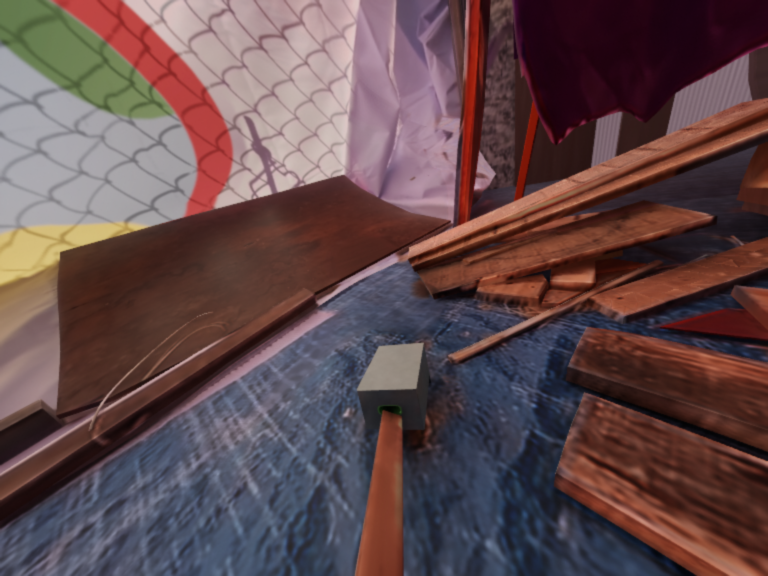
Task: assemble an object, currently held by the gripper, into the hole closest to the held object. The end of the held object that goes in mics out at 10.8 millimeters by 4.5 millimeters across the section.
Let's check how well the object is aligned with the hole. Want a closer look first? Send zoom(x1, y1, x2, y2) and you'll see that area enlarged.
zoom(320, 370, 450, 500)
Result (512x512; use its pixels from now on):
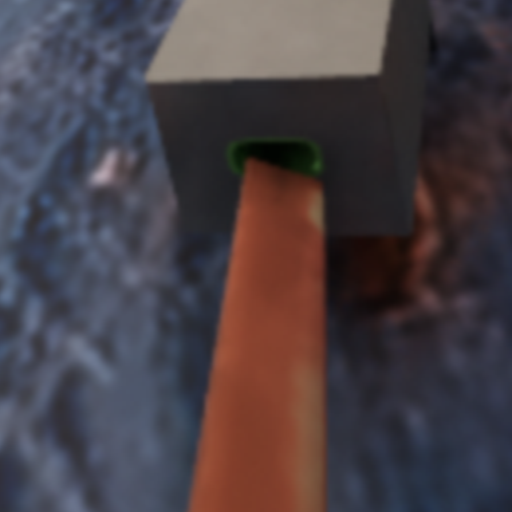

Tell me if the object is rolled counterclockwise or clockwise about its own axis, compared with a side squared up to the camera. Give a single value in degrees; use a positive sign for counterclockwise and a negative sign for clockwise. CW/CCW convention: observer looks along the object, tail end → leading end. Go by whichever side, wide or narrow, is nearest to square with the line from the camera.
-10.3

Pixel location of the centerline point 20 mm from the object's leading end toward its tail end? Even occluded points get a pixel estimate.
(275, 266)

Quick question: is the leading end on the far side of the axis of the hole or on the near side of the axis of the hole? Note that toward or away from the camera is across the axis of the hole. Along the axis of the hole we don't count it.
near side

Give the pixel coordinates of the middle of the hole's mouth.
(274, 158)

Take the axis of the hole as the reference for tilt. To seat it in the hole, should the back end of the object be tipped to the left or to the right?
left

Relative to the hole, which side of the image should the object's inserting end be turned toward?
Right

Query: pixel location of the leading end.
(284, 171)

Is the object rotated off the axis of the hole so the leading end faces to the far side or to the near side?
far side

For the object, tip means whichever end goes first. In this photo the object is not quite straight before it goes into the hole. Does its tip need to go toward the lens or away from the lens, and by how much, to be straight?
Toward the lens, 15.4°

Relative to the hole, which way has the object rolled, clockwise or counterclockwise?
clockwise

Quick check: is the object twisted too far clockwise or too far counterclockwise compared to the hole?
clockwise

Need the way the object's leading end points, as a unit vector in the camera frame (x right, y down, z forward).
[0.09, -0.03, 1.00]

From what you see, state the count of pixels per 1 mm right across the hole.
7.4

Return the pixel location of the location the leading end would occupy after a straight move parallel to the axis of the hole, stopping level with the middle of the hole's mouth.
(291, 145)
